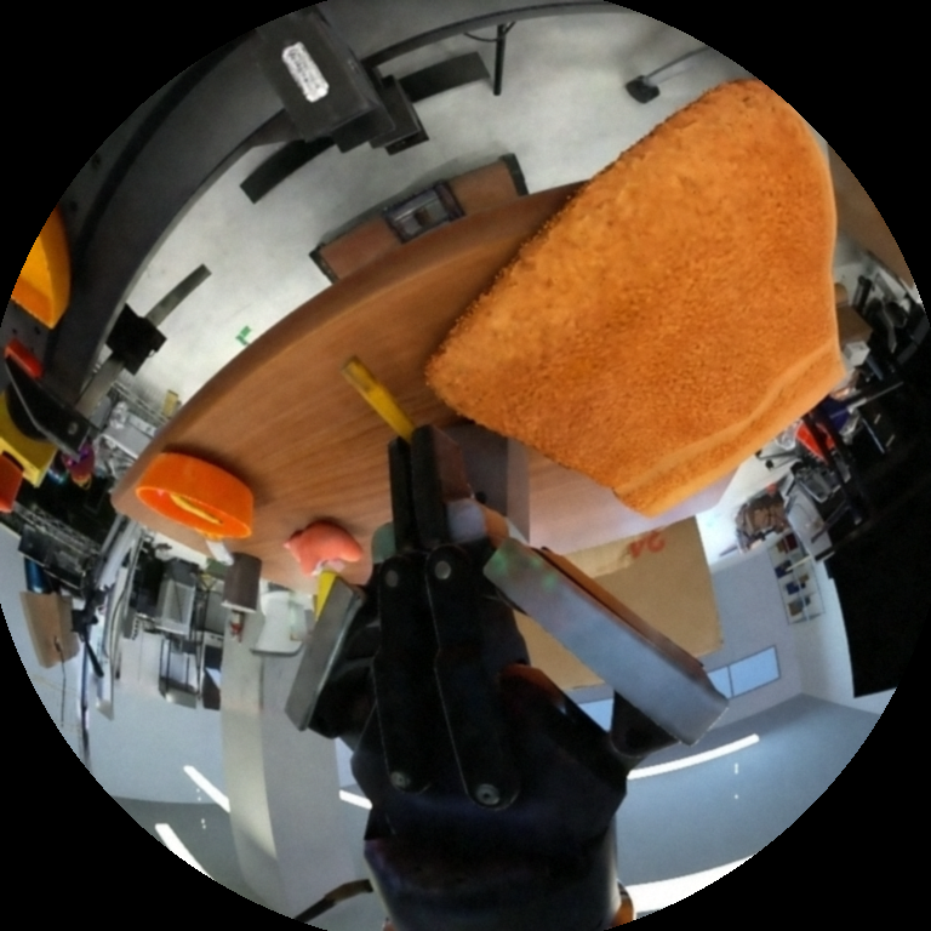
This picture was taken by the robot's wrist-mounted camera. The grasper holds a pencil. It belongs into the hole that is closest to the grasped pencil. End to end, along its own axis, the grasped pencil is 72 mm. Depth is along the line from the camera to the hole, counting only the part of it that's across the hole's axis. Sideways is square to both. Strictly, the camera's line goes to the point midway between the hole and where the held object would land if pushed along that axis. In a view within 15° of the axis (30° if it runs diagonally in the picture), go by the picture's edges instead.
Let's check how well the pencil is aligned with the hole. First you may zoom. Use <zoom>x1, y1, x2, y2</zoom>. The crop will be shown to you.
<zoom>400, 430, 530, 560</zoom>
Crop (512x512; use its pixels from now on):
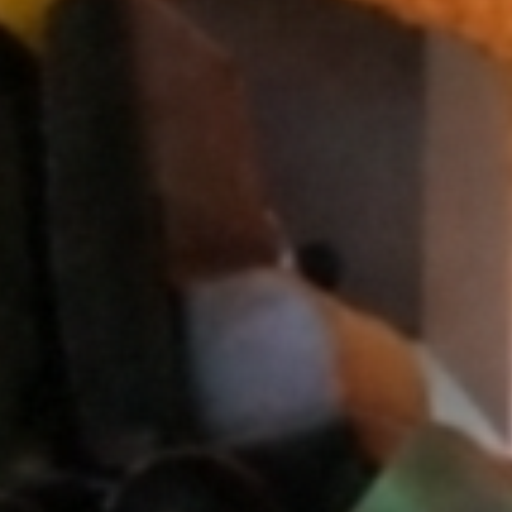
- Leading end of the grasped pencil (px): [287, 273]
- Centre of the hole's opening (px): [312, 272]
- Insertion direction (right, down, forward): [0.40, 0.49, 0.77]
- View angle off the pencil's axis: 44 degrees
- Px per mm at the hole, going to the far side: 7.9
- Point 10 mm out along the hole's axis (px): [275, 231]
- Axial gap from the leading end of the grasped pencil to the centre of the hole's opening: 7.4 mm
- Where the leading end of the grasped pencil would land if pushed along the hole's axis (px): [315, 302]
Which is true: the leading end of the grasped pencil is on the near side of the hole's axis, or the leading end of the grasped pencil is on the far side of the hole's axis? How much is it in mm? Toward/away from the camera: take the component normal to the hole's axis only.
Near side, 3.0 mm
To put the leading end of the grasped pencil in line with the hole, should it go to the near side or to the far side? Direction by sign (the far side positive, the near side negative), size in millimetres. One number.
3.0
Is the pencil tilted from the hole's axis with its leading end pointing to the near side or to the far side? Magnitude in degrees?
Can't tell exactly from this view: probably between 23 degrees to the near side and 12 degrees to the far side. I'd look again from closer, or from another side.
